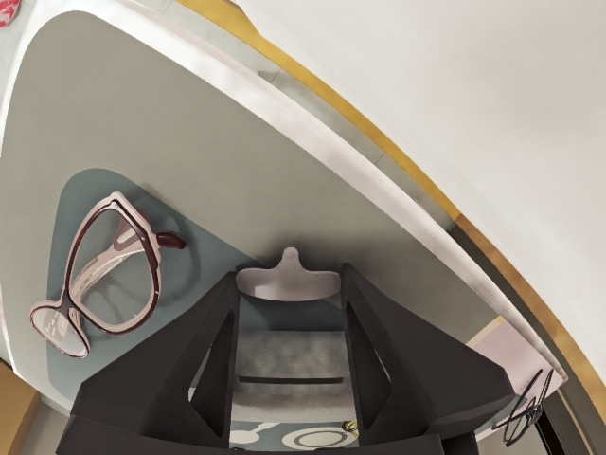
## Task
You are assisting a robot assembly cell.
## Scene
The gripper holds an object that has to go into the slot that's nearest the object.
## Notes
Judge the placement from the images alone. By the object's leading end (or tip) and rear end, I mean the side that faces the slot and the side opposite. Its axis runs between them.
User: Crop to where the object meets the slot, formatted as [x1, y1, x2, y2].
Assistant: [180, 210, 390, 420]
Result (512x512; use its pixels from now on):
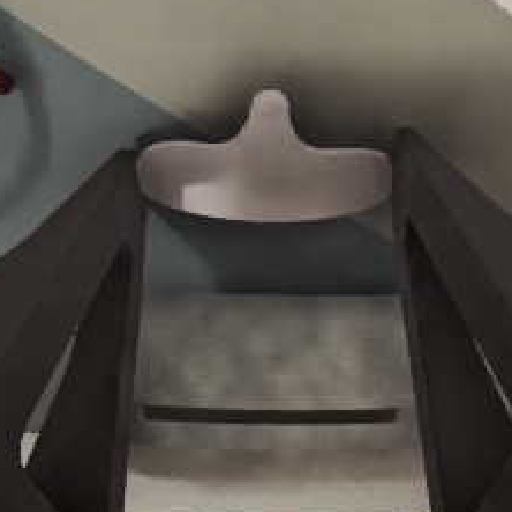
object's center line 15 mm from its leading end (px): [265, 154]
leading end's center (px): [261, 219]
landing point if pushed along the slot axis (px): [256, 307]
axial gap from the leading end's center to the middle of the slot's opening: 0.024 m
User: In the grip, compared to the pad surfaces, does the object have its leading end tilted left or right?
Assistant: left
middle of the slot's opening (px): [271, 417]
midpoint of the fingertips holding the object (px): [265, 167]
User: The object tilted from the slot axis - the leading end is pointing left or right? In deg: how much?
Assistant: 1 deg left
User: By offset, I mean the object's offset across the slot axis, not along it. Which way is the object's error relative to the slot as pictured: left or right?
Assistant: Left
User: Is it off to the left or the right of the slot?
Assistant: left
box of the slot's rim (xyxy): [139, 404, 402, 422]
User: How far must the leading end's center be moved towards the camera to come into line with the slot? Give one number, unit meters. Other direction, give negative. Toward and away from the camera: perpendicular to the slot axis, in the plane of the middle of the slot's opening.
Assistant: 0.025
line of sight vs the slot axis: 31 deg
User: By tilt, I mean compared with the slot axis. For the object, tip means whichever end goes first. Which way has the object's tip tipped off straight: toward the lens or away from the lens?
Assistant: Away from the lens, by 3°.
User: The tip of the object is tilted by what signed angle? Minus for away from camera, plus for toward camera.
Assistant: -3°
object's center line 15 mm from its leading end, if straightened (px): [264, 151]
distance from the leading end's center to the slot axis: 0.025 m
